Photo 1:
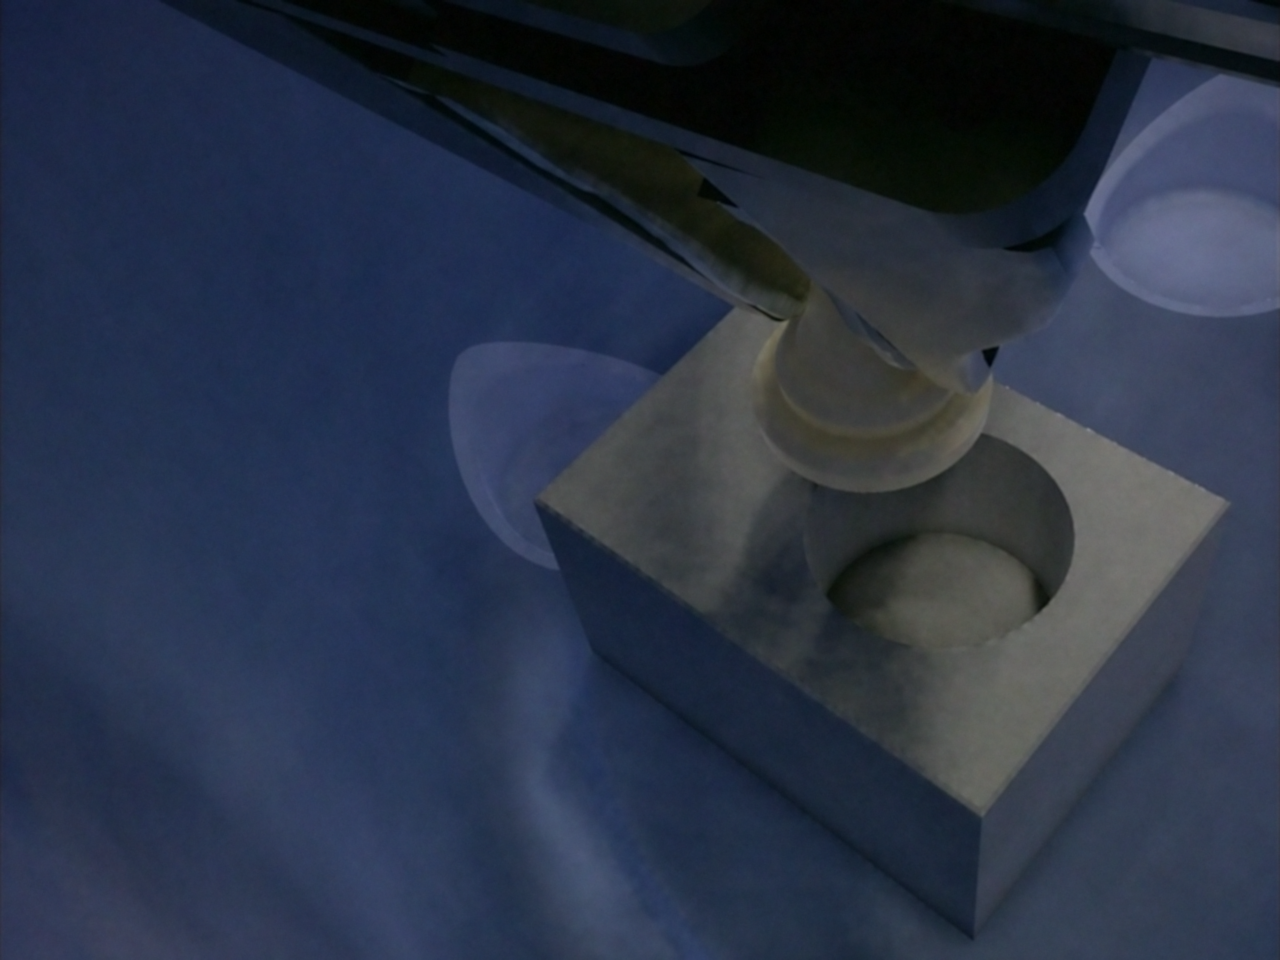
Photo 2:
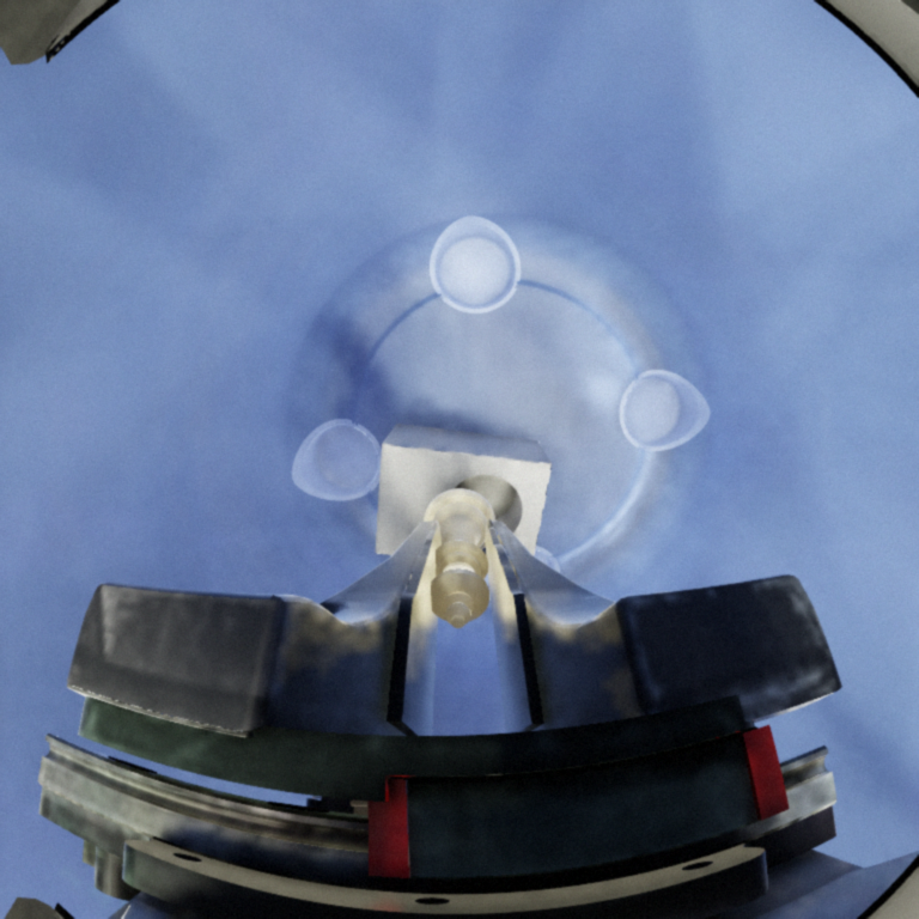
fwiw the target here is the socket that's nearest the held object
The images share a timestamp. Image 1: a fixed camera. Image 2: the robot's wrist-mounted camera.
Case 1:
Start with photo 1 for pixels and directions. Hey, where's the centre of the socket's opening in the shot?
(936,531)

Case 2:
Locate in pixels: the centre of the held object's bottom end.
(870,398)

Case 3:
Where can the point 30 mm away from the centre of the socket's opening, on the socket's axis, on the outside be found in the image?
(937,362)

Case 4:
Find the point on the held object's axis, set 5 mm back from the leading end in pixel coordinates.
(868,369)

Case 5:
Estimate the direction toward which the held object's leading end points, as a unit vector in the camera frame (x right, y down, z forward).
[0.17, 0.57, 0.80]

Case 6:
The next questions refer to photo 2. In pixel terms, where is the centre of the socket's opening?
(484,511)

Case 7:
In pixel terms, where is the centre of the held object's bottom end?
(459,521)

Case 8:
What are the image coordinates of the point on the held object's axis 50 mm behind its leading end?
(458,598)

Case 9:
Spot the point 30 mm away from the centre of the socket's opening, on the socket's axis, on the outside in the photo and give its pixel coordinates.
(487,544)

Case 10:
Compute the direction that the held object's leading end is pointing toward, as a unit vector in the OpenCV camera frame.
[0.01, -0.29, 0.96]

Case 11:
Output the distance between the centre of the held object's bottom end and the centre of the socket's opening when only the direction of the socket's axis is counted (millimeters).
16 mm

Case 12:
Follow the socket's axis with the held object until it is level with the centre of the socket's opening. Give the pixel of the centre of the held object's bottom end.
(460,505)

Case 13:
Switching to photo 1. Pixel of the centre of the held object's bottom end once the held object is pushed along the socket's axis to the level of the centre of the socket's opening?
(875,481)

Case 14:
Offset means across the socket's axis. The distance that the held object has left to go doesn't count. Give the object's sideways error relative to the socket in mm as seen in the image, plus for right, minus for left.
-7 mm

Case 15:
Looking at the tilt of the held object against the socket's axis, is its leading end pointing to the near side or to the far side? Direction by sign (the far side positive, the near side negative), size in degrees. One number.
1

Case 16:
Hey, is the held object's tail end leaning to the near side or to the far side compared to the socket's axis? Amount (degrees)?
near side, 1°

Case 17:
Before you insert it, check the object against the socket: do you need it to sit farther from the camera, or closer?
Closer

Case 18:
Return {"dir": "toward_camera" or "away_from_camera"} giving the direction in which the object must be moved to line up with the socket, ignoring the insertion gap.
{"dir": "toward_camera"}
